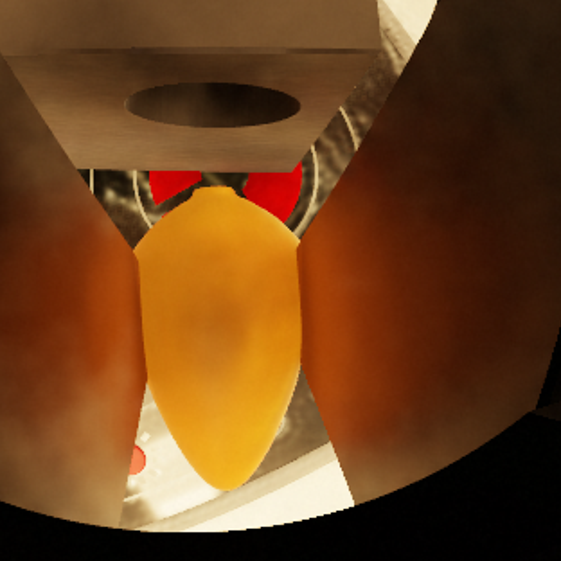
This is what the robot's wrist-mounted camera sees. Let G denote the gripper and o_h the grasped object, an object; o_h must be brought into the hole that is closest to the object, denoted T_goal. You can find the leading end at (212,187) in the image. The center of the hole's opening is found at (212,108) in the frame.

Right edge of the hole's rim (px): (300,110)
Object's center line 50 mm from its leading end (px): (227,455)
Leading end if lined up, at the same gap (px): (210,186)
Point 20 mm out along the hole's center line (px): (210,218)
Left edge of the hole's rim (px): (124,107)
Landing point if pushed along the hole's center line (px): (214,110)

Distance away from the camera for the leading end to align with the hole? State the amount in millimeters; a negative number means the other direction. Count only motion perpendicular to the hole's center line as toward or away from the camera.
-1.8

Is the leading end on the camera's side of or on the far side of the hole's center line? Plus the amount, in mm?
Far side, 1.8 mm
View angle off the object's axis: 83°
